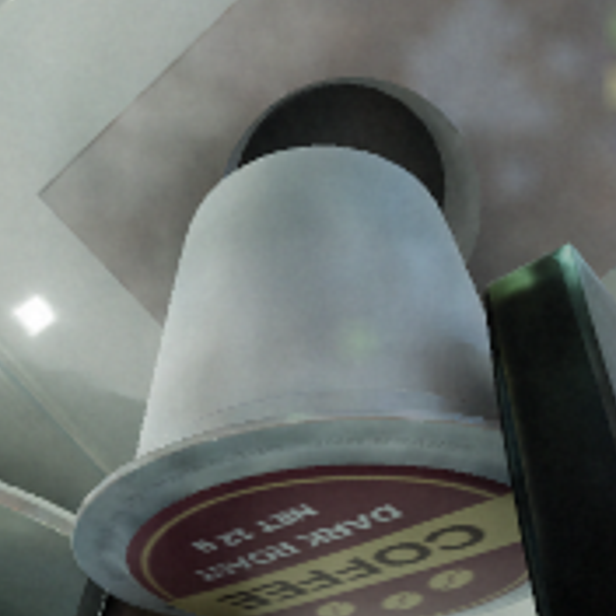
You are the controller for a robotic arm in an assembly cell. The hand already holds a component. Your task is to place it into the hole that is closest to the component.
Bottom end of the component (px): (314, 253)
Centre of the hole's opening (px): (348, 218)
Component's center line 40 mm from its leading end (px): (335, 511)
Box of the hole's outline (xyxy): [218, 77, 480, 339]
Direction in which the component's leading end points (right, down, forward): [-0.02, -0.75, 0.66]

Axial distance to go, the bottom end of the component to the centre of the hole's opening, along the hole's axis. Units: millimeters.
Unclear from nearly end-on: about 5 to 16 mm. A side view would help.
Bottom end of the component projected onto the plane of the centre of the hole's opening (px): (313, 241)

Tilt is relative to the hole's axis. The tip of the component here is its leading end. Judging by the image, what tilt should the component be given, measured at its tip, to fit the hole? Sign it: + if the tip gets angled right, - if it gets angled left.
2.7°

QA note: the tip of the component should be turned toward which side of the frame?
Right

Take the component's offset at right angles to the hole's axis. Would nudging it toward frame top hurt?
No

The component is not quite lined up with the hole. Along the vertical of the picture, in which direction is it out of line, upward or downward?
Downward

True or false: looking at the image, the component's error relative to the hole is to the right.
False

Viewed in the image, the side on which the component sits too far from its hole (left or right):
Left

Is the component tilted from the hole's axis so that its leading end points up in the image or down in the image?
Up

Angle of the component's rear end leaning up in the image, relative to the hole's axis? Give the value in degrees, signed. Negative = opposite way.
-28.3
